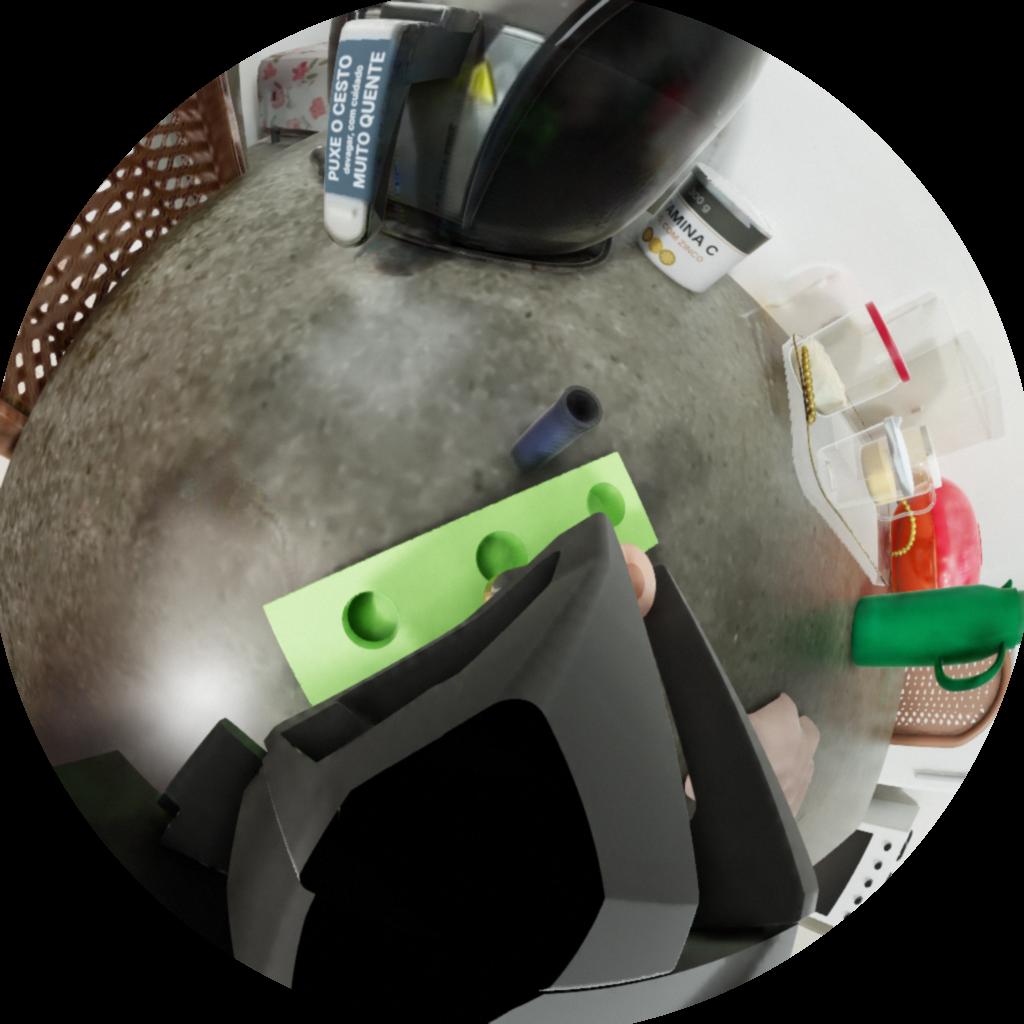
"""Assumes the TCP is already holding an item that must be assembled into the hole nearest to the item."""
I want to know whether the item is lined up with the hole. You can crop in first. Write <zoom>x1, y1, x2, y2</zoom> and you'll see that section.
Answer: <zoom>410, 500, 610, 700</zoom>
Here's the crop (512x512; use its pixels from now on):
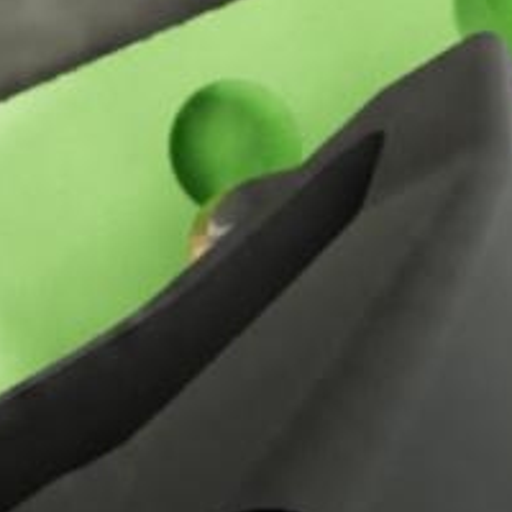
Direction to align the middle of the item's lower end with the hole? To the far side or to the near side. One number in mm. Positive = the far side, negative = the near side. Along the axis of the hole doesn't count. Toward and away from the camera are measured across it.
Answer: +2.6
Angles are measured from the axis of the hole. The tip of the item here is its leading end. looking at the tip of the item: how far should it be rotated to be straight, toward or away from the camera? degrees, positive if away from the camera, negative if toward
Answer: +8°
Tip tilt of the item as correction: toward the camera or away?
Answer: As correction, the tip should be tilted 8° away from the camera.
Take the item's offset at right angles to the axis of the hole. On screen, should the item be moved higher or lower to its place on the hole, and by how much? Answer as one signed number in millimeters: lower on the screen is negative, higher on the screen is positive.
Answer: +14.0 mm
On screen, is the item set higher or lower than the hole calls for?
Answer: lower
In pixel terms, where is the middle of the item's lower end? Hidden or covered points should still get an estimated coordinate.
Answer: (244, 250)
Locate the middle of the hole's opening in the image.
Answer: (236, 147)
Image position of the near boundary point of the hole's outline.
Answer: (168, 151)
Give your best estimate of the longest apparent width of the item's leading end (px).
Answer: 124 px
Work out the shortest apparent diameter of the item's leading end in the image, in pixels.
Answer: 112 px
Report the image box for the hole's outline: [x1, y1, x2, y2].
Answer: [169, 78, 301, 217]
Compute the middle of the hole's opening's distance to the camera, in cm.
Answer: 13.1 cm
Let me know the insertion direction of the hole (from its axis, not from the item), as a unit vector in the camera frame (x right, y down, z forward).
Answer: [-0.33, 0.19, 0.92]
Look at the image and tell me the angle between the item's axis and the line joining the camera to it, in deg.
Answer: 26°
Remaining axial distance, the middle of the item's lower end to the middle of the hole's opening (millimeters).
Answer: 8.3 mm
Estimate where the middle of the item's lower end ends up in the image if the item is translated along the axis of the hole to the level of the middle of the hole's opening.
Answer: (226, 248)
